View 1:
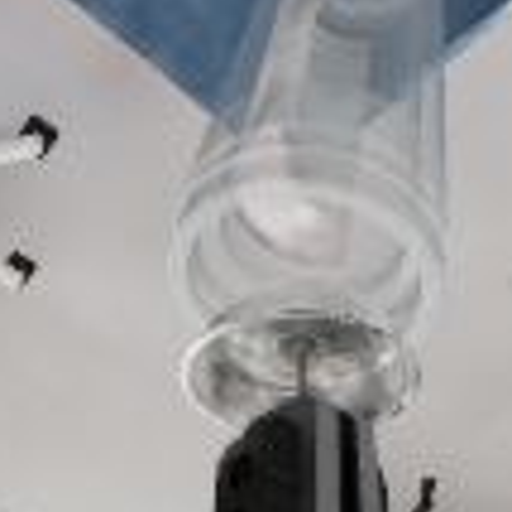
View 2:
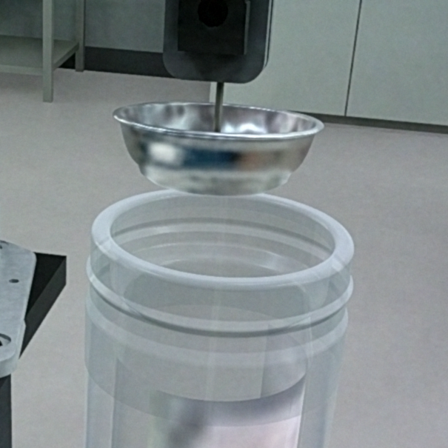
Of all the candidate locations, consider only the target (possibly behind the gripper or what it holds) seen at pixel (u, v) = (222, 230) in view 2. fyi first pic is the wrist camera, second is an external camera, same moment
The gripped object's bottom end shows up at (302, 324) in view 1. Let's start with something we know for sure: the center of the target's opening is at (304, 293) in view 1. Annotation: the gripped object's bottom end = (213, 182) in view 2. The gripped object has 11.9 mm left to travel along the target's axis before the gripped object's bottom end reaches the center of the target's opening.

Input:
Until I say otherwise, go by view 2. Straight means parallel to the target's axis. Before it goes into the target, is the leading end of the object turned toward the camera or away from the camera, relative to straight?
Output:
toward
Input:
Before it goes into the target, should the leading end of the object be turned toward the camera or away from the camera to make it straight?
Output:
away
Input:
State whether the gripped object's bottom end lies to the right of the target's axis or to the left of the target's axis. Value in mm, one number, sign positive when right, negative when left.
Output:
-3.1
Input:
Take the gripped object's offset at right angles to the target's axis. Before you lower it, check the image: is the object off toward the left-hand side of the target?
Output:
Yes
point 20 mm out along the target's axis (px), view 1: (293, 364)
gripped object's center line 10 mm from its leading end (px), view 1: (301, 364)
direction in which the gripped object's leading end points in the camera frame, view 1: [-0.04, -0.81, 0.58]
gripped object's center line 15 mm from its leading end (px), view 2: (217, 116)
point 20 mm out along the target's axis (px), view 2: (229, 147)
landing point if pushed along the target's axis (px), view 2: (209, 231)
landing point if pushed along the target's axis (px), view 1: (307, 283)
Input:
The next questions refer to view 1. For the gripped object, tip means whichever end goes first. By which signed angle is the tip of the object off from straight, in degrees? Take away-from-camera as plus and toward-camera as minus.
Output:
-4°
